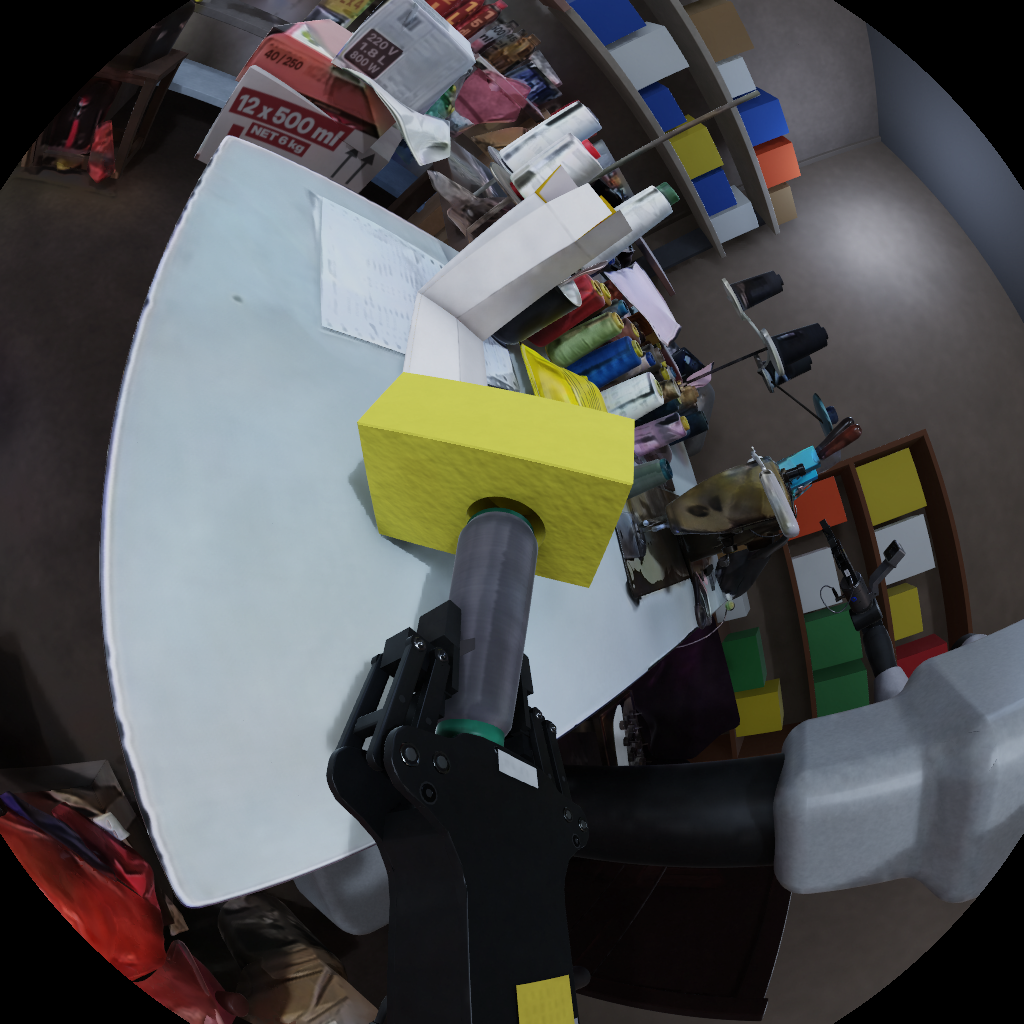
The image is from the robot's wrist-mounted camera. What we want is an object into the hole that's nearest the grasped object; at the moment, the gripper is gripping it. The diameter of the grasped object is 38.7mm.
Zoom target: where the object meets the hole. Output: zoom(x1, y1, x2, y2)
zoom(300, 460, 700, 860)
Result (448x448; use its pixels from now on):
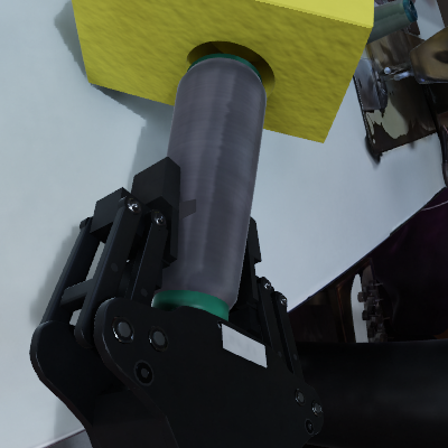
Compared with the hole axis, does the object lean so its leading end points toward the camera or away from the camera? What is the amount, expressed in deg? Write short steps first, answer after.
If it were straight, the object would be seen about 51° from end-on
It's seen about 42° from end-on
Its back end leans 51 - 42 = 9° toward the camera, so its leading end points away from the camera
Final answer: Away, 9 degrees
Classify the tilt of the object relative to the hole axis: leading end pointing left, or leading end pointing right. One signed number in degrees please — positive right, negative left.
-7
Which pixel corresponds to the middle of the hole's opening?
(229, 75)
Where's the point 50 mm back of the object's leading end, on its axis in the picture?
(210, 173)
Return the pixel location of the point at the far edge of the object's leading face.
(215, 110)
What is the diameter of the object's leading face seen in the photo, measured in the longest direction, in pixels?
78 px
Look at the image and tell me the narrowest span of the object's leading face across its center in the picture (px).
58 px
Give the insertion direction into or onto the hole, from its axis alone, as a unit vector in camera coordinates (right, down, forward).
[0.23, -0.70, 0.68]
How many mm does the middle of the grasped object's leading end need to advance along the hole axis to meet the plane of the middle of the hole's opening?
6.1 mm
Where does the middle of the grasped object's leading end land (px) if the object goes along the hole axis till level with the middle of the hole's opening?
(227, 74)
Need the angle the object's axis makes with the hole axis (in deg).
12 degrees
